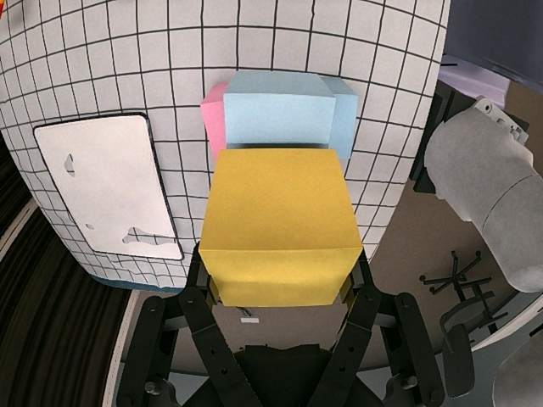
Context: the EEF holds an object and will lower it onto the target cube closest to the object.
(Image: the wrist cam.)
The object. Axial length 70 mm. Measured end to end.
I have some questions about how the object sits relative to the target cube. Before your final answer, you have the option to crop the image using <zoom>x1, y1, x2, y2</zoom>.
<zoom>130, 60, 430, 360</zoom>
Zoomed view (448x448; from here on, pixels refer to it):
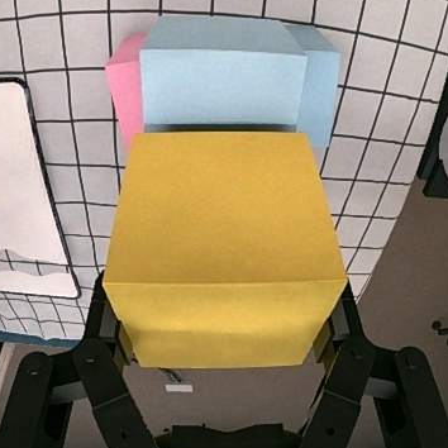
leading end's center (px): [219, 193]
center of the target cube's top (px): [221, 126]
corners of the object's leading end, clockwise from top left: [133, 132], [306, 131], [283, 239], [152, 240]
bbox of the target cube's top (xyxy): [138, 49, 310, 190]
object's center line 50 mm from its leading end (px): [222, 287]
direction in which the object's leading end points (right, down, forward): [-0.01, -0.75, 0.67]
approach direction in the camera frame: [-0.01, -0.66, 0.75]
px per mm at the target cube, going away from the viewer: 1.9
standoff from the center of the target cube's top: 14.0 mm
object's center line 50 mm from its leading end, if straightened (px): [223, 278]
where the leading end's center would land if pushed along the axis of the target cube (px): [218, 175]

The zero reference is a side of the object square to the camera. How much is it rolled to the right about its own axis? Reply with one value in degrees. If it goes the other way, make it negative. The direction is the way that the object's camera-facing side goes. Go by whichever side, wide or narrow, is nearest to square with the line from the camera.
2

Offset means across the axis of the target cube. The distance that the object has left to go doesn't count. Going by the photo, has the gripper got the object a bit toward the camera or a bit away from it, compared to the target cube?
A bit away from the camera, 27.2 mm.

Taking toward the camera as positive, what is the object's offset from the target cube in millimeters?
-27.2 mm

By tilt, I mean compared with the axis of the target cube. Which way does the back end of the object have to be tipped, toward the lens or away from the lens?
Toward the lens

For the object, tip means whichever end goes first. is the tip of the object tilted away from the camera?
no

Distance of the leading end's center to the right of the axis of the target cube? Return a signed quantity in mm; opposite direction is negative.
-2.5

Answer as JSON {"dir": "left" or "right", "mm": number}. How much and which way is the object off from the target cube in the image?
{"dir": "left", "mm": 2.5}

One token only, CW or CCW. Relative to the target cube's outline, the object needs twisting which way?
CW

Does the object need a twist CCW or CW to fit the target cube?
It needs a 2° twist CW.
